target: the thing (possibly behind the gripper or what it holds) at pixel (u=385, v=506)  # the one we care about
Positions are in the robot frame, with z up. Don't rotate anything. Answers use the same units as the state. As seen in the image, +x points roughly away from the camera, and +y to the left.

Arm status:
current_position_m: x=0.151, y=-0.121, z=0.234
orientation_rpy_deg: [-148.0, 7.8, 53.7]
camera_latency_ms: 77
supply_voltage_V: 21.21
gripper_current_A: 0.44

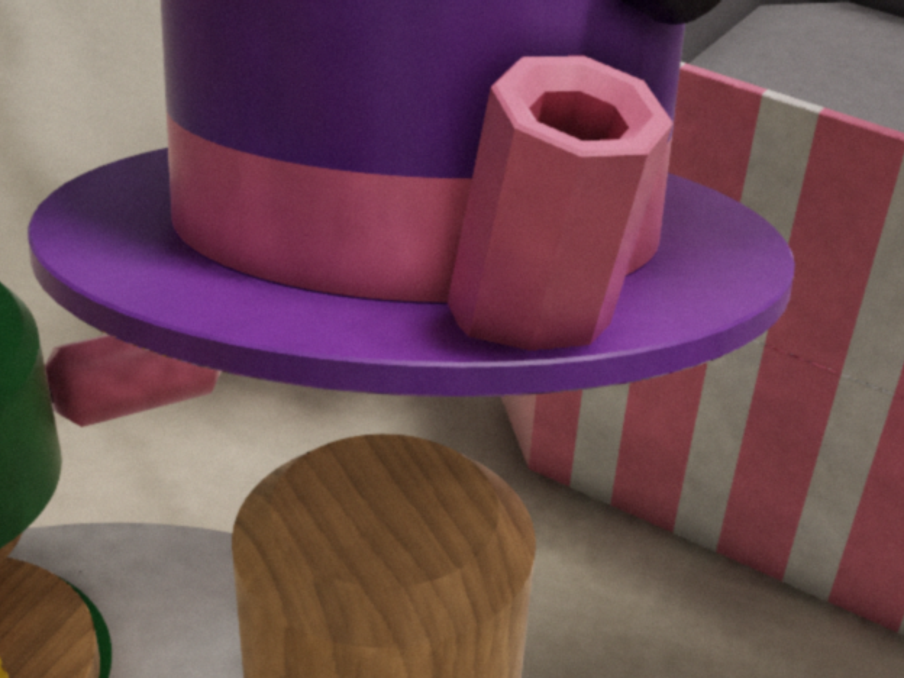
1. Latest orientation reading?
[-148.0, 7.8, 53.7]
